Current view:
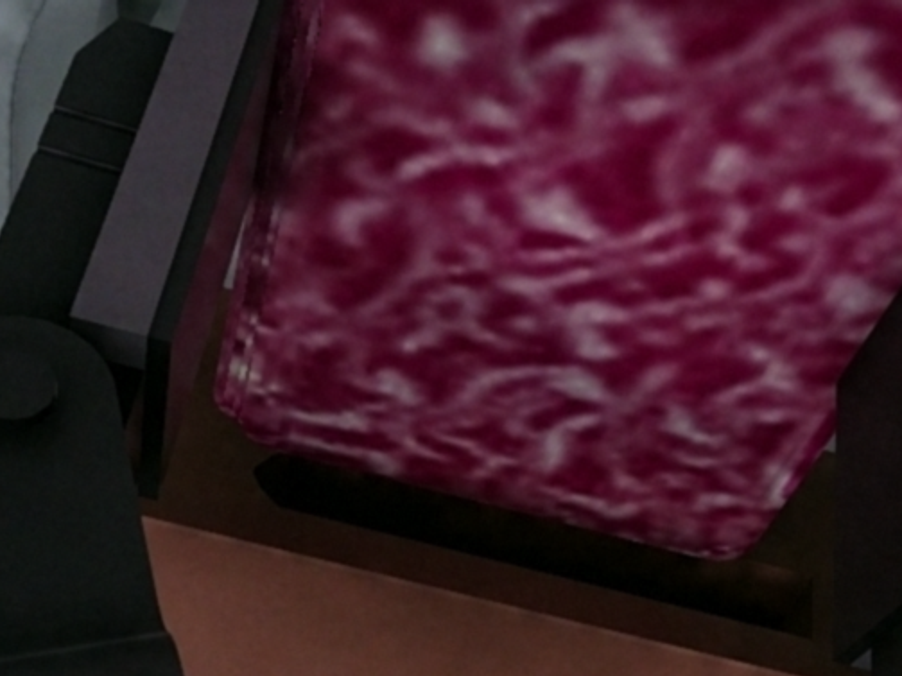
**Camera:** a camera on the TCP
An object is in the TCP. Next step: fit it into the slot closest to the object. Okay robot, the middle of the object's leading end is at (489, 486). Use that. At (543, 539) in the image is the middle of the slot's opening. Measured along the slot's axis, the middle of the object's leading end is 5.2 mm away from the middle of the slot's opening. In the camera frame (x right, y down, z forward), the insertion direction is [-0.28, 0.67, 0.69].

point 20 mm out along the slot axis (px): (595, 413)
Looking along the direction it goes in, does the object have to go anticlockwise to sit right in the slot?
No
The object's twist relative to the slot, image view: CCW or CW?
CCW
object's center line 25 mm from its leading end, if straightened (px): (551, 314)
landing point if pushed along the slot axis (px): (478, 517)
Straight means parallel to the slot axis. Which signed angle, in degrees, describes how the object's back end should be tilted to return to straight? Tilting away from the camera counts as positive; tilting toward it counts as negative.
+6°
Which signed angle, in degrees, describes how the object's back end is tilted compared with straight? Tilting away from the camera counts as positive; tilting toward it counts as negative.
-6°
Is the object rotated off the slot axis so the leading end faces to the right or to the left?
left
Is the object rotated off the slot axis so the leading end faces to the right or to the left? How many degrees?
2° left
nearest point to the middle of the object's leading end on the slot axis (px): (556, 508)
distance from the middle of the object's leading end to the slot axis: 7.9 mm
